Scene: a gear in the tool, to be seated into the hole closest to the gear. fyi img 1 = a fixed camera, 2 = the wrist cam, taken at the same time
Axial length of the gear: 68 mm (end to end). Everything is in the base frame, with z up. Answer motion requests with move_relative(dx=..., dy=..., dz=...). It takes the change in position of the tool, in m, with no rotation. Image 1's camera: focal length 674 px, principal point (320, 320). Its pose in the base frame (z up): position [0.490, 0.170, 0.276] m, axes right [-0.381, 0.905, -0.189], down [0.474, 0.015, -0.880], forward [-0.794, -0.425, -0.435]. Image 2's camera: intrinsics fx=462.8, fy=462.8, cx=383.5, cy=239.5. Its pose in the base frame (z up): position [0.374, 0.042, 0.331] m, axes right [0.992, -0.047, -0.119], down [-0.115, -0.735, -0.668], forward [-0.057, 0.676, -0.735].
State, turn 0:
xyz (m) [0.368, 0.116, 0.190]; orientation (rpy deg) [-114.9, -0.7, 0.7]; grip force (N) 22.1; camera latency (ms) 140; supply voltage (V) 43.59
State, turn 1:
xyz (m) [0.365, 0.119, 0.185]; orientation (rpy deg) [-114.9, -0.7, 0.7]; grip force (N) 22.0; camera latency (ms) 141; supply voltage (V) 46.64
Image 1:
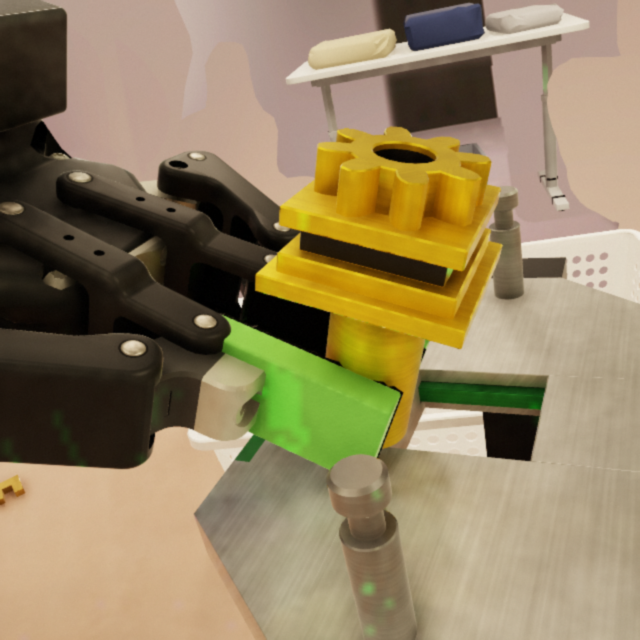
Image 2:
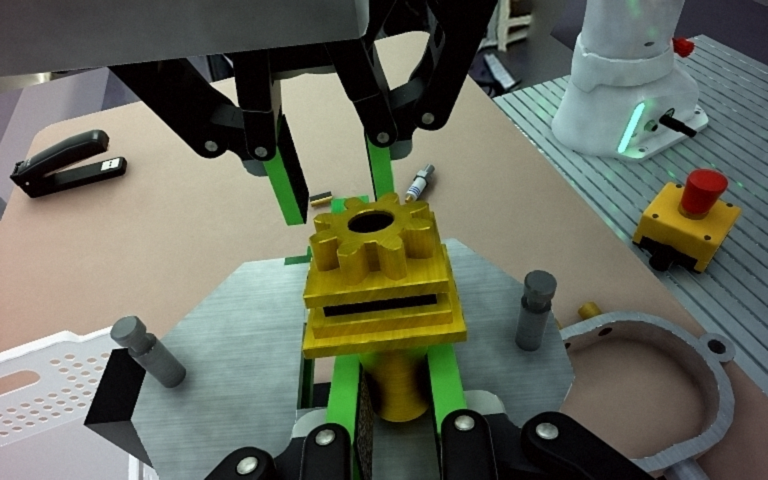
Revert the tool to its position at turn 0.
move_relative(dx=0.003, dy=-0.003, dz=0.005)
